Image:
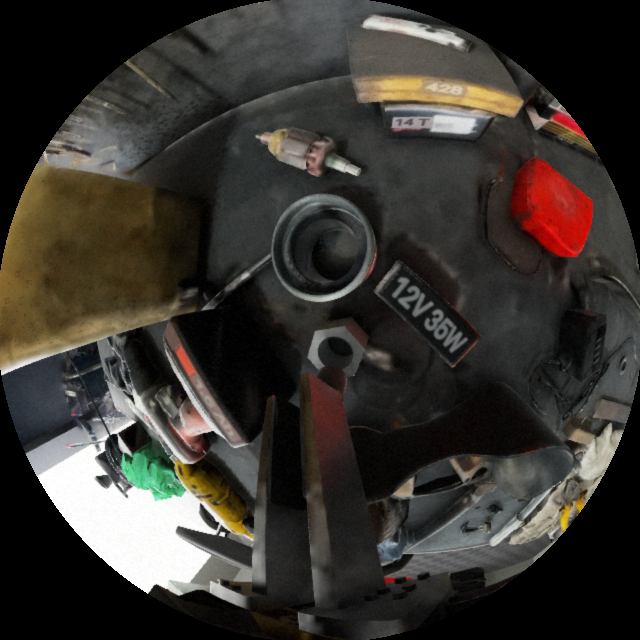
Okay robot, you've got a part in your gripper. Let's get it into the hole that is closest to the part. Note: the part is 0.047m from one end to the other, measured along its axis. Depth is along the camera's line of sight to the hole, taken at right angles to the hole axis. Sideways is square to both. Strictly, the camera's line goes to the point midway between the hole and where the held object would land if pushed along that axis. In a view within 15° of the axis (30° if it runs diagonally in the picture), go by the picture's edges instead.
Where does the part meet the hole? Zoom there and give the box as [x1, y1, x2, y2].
[290, 310, 400, 420]
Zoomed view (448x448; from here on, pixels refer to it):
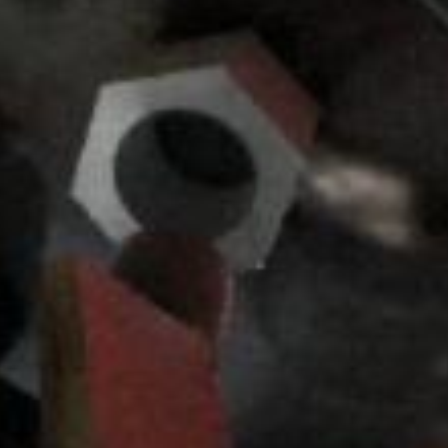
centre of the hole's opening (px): (183, 177)
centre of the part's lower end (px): (170, 280)
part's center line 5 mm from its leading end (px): (164, 296)
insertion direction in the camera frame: [0.28, -0.18, 0.94]
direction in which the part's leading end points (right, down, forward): [0.24, -0.27, 0.93]
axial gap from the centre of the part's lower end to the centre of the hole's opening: 13 mm
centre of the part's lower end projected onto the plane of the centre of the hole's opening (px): (188, 248)

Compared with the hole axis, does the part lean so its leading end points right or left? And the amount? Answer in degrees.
left, 4°

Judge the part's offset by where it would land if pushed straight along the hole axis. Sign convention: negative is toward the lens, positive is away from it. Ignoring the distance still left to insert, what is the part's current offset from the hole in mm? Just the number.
11
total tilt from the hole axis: 6°
